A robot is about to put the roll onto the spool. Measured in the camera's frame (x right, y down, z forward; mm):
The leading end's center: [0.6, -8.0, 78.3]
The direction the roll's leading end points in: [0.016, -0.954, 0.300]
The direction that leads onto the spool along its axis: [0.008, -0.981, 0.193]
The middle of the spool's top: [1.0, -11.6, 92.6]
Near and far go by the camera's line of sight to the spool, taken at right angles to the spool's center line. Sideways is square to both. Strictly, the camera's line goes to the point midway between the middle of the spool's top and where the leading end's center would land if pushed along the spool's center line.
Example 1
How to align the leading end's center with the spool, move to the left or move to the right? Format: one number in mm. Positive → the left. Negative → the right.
-0.2

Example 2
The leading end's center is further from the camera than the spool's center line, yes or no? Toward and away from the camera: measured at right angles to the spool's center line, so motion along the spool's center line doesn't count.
no

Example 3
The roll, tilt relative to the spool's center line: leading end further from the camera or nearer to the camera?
further

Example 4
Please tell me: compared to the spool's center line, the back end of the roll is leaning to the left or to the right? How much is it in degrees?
left, 0.4°
